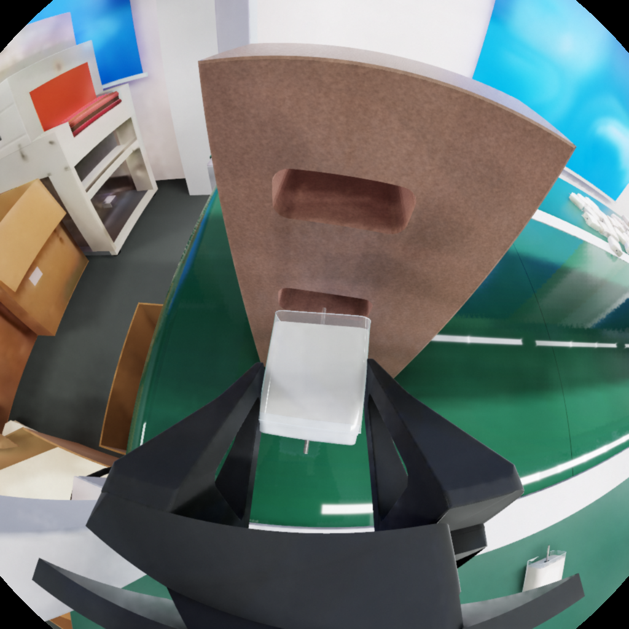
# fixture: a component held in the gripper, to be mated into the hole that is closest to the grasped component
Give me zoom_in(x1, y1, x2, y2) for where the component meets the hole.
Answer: zoom_in(180, 240, 430, 490)
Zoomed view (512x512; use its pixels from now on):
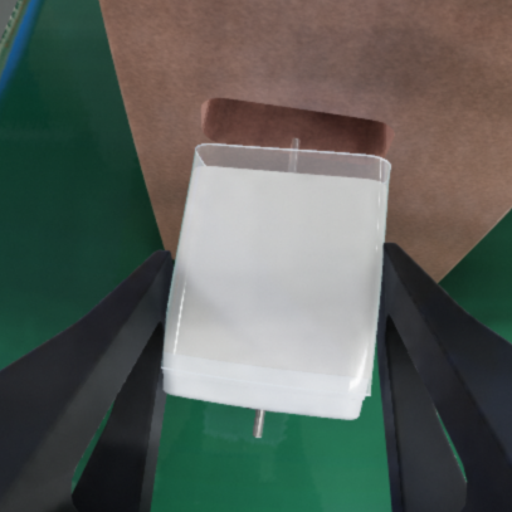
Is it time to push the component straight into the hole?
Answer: No. Tilt the component's tail end 8.9° to the near side, pivoting on its leading end. Turn it 10.0° clockwise, as seen from its tail end. Then guide it straight in.
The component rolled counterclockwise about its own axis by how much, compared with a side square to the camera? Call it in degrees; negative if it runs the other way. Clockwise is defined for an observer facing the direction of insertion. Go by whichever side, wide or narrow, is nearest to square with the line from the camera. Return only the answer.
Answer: 8.2
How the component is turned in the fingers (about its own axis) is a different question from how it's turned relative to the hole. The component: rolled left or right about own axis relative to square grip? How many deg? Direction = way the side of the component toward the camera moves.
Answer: Left, 6.7°
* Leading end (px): x=296, y=139
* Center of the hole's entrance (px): x=296, y=133
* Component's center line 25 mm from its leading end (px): x=282, y=249
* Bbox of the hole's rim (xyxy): [200, 98, 394, 163]
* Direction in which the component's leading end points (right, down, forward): [0.13, -0.92, 0.37]
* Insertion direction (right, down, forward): [0.13, -0.85, 0.51]
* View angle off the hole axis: 57.1°
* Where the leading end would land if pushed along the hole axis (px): x=296, y=133
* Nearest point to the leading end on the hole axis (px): x=295, y=138
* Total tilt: 8.9°
